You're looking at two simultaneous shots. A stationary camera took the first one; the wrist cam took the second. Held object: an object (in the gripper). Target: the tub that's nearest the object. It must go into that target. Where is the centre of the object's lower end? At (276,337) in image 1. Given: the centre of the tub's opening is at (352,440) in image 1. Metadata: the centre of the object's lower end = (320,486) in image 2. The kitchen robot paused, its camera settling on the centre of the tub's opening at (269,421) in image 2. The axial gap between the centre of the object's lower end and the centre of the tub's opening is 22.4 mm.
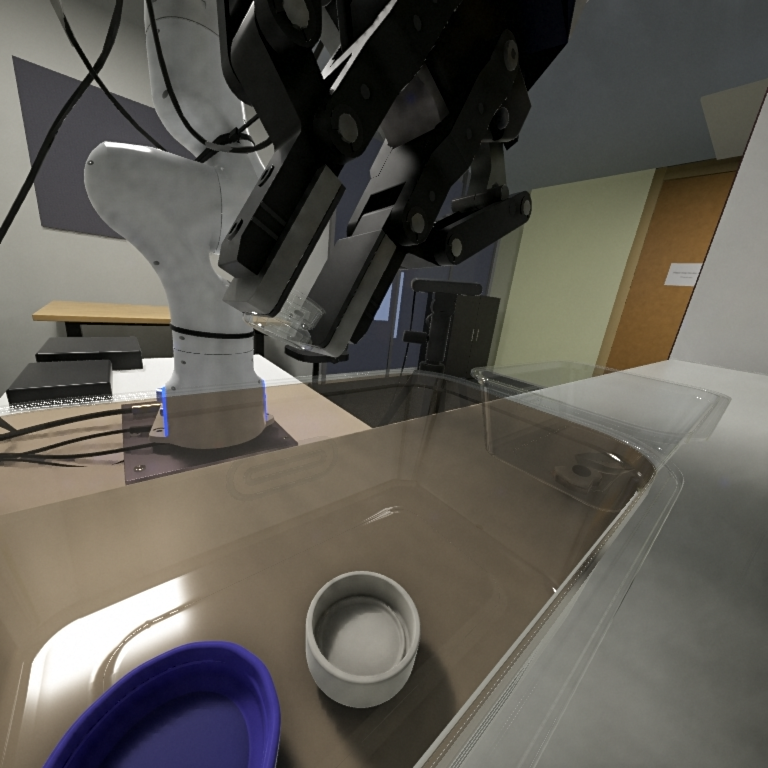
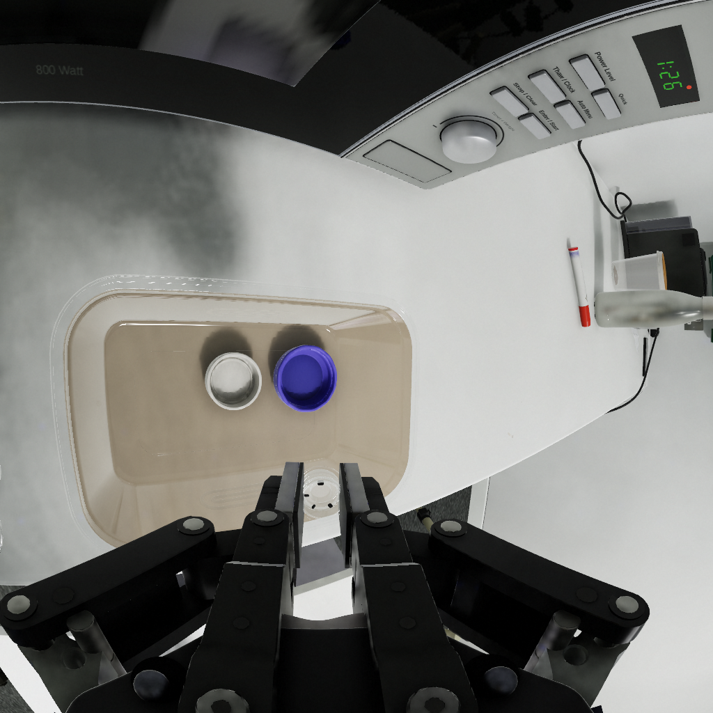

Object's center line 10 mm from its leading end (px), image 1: (292,304)
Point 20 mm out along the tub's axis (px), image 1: (359,364)
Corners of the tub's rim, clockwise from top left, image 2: (65,287), (414,308), (408,491), (95,558)
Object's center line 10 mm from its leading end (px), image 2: (321,498)
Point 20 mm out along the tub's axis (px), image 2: (290,432)
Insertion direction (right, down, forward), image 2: [-0.58, -0.04, 0.81]
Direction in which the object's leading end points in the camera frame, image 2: [-0.16, -0.09, 0.98]
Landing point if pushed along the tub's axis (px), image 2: (294,469)
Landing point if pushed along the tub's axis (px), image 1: (275,415)
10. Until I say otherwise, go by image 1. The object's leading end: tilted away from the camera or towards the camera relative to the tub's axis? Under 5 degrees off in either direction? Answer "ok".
Towards
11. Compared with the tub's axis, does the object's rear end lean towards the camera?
No
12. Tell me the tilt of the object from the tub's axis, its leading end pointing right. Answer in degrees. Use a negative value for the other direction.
-21.6
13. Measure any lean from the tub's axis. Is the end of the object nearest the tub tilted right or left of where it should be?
left
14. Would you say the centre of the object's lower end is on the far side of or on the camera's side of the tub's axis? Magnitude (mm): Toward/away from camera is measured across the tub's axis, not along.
Far side, 15.1 mm
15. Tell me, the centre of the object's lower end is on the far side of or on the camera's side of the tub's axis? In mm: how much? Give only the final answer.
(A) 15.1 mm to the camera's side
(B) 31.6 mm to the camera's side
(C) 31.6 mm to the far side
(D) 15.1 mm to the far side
D
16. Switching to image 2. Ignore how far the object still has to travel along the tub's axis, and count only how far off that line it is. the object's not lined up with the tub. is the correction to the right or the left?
to the left
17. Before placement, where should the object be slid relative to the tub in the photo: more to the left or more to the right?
It should be slid more to the left.
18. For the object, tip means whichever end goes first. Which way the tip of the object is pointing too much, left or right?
It points too much to the right.
